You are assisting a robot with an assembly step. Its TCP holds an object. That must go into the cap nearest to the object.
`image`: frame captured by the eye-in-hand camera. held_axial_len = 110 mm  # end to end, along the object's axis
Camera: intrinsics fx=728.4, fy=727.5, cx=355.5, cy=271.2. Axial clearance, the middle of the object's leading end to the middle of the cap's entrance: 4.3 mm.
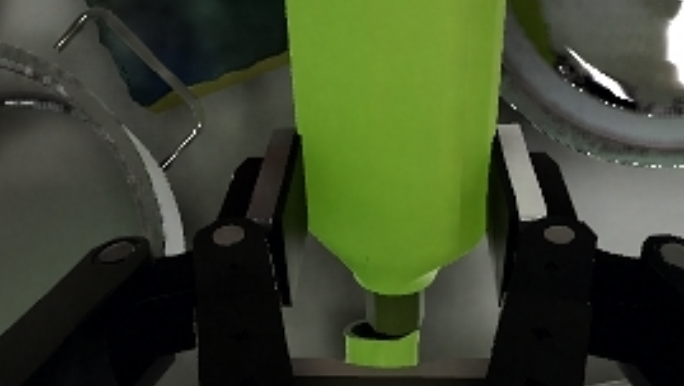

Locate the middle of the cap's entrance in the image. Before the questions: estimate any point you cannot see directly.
(381, 329)
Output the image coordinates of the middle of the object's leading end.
(395, 317)
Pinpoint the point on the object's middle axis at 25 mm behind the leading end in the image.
(394, 233)
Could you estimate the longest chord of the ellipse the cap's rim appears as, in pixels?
62
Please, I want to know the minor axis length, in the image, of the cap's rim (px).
20
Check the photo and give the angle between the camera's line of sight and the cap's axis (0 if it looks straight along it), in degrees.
71
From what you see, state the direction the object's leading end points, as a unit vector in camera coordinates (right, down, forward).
[0.04, 0.82, 0.57]
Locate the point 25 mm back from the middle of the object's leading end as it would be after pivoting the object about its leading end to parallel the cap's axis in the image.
(394, 220)
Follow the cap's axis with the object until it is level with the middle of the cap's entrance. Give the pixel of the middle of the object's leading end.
(395, 333)
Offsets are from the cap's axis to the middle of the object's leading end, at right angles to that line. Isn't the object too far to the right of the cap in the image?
Yes
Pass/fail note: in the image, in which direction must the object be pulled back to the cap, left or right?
Left
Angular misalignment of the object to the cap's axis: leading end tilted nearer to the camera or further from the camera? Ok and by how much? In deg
21° further
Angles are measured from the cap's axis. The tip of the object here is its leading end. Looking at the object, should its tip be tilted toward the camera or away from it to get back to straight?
toward
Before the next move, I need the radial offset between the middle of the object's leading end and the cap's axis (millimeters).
5
